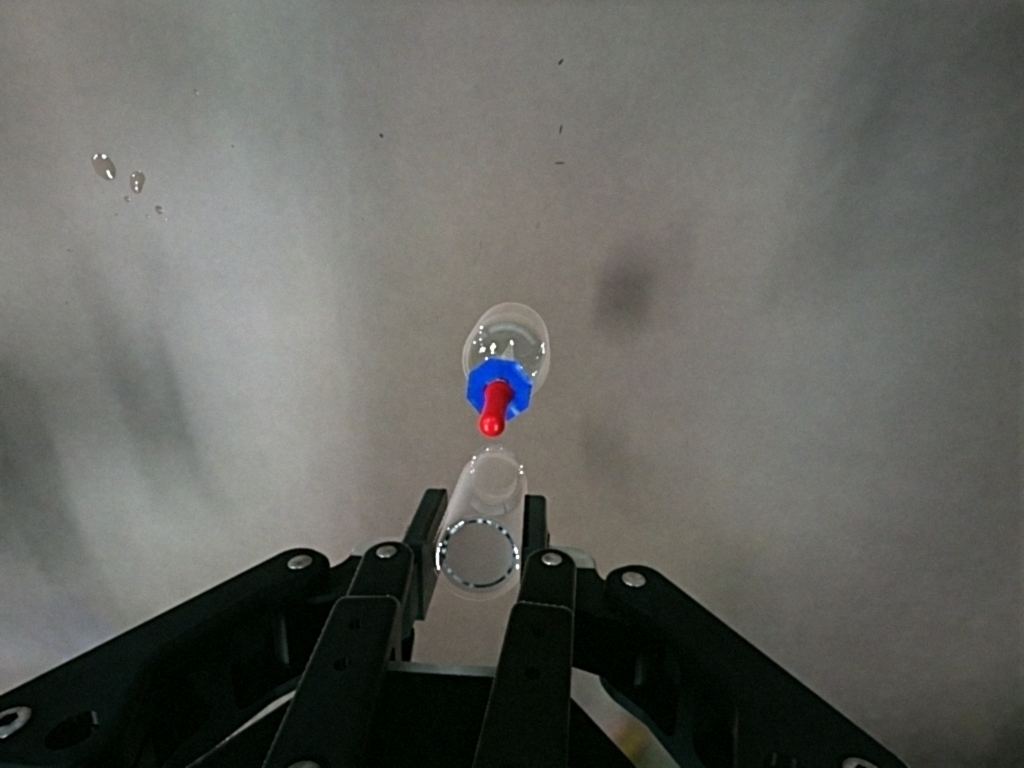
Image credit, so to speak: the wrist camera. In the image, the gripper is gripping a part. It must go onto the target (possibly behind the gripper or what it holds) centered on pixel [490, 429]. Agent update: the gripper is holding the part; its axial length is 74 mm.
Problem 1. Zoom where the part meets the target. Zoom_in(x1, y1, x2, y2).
zoom_in(430, 410, 560, 540)
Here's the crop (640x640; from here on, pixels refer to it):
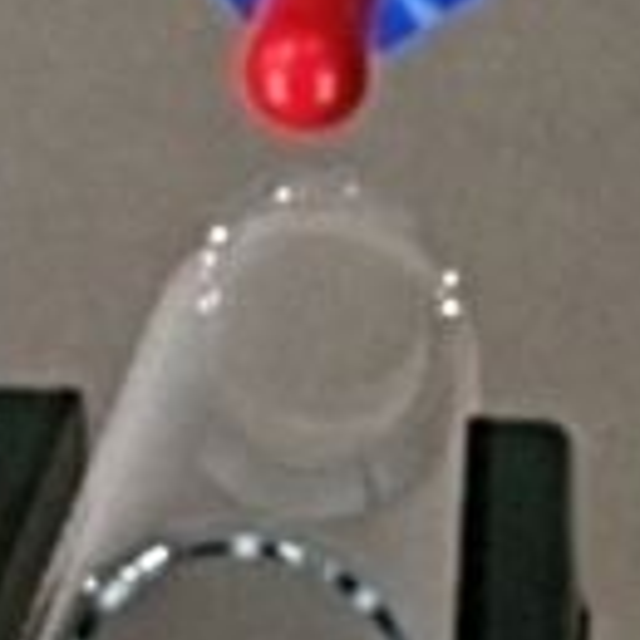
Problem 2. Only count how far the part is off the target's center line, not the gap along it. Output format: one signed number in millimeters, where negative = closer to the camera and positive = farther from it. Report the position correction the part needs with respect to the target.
-3.6
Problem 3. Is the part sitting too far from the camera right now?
Yes
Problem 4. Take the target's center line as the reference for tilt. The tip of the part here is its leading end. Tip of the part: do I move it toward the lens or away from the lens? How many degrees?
Toward the lens, 13°
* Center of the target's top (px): (299, 96)
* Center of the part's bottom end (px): (327, 290)
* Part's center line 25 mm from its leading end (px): (303, 403)
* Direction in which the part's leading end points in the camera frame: [0.04, -0.17, 0.98]
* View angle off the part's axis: 20°
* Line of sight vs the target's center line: 29°
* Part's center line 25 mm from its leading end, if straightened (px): (294, 467)
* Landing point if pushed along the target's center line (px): (354, 140)
